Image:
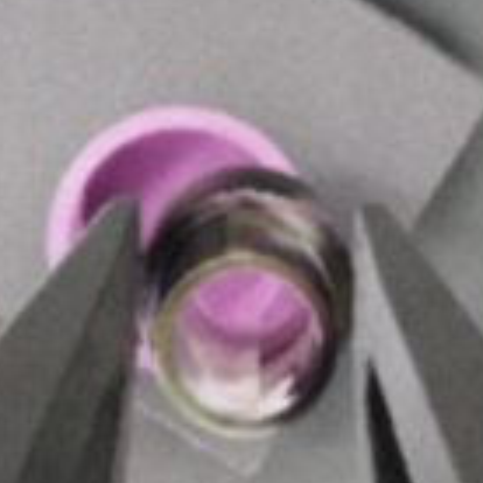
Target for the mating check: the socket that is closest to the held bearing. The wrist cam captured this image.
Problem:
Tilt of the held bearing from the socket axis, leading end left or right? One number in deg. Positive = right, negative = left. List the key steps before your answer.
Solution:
Leading end at (246, 267)
10 mm back along its center line: (245, 304)
If it were straight, that would be at (248, 302)
The difference has a component of 2.2 px left
At about 9.29 px/mm, that's 2.2 / 9.29 = 0.2 mm
Its tail end leans asin(0.2 / 10) = 1° that way, so its leading end points right
Answer: 1
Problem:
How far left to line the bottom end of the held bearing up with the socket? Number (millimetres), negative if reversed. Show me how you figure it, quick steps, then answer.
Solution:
Leading end at (246, 267), socket at (180, 239)
Gap along the axis ≈ 14.8 mm
Pushed straight in, it lands at (244, 225)
Its miss has a component of 63.6 px right
Scale that way ≈ 7.51 px/mm
Offset = 63.6 / 7.51 = 8.5 mm
Answer: 8.5
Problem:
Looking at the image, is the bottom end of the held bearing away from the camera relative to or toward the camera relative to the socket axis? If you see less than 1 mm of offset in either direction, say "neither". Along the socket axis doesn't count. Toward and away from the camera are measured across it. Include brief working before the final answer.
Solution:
Leading end at (246, 267), socket at (180, 239)
Gap along the axis ≈ 14.8 mm
Pushed straight in, it lands at (244, 225)
Its miss has a component of 16.6 px toward the camera
Scale that way ≈ 7.55 px/mm
Offset = 16.6 / 7.55 = 2.2 mm
Answer: toward
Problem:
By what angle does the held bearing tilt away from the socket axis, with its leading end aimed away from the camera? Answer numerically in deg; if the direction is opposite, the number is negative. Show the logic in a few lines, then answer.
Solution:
Leading end at (246, 267)
10 mm back along its center line: (245, 304)
If it were straight, that would be at (248, 302)
The difference has a component of 2.3 px away from the camera
At about 9.36 px/mm, that's 2.3 / 9.36 = 0.2 mm
Its tail end leans asin(0.2 / 10) = 1° that way, so its leading end points toward the camera
Answer: -1
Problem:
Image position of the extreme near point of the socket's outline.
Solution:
(186, 127)
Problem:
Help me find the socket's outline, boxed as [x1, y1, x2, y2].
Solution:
[68, 128, 291, 351]
